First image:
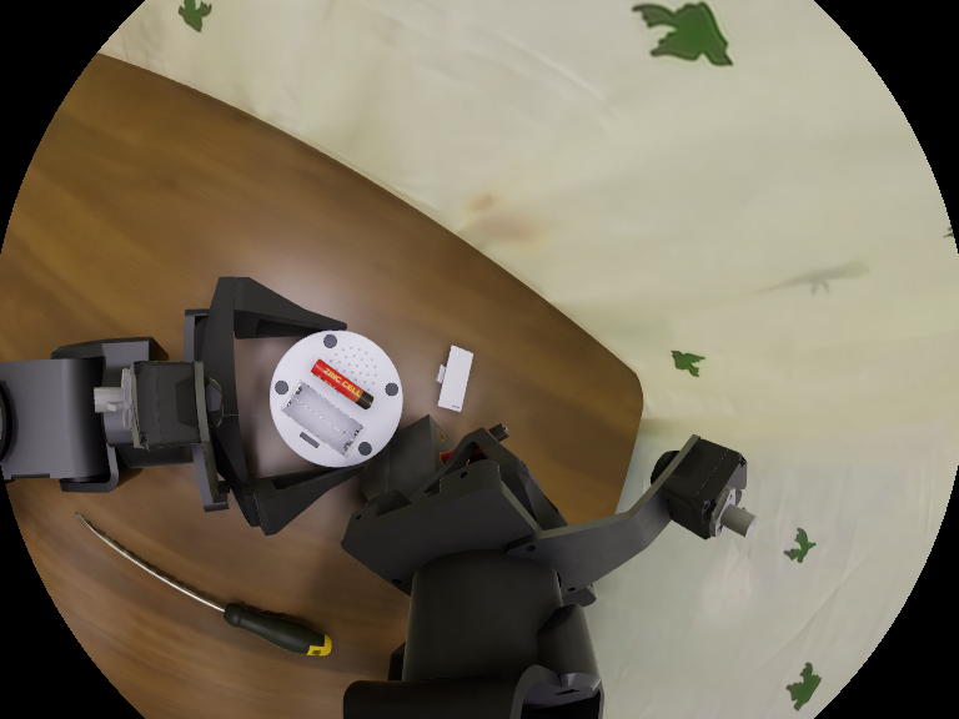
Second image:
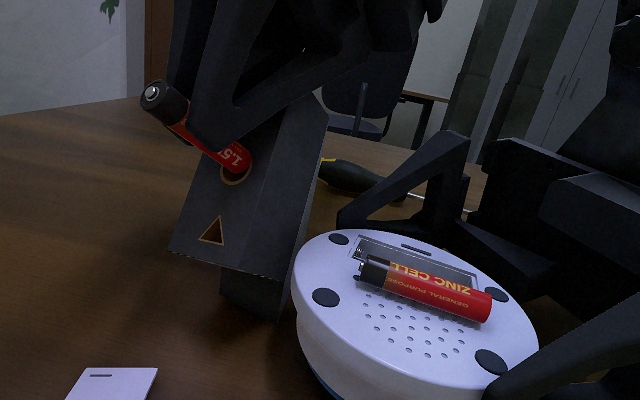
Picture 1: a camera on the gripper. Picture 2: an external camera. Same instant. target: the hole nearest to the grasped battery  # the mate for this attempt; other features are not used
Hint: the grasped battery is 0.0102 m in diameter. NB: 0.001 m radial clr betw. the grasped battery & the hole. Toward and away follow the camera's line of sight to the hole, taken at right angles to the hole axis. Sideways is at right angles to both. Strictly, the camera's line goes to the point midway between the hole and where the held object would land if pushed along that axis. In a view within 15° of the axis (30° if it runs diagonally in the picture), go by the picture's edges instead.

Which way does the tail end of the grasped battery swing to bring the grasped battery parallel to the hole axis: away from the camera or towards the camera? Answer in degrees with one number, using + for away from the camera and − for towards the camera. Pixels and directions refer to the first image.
1

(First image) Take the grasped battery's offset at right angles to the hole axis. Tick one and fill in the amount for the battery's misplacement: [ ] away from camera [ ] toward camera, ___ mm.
Toward camera, 2.8 mm

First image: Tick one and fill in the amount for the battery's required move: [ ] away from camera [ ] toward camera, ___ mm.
Away from camera, 2.8 mm
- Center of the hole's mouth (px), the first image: [445, 461]
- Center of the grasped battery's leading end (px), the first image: [445, 462]
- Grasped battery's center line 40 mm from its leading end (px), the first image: [500, 432]
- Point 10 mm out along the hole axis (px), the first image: [459, 454]
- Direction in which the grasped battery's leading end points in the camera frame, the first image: [-0.85, 0.52, 0.09]
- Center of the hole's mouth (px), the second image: [235, 167]
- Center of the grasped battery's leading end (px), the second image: [240, 161]
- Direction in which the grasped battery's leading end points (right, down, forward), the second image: [0.37, 0.34, 0.86]
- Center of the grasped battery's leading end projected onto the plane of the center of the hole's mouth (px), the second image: [241, 162]
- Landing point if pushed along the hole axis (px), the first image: [444, 462]

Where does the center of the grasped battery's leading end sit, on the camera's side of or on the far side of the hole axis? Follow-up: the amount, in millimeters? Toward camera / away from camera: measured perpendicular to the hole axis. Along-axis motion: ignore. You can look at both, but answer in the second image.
Camera's side, 0.6 mm
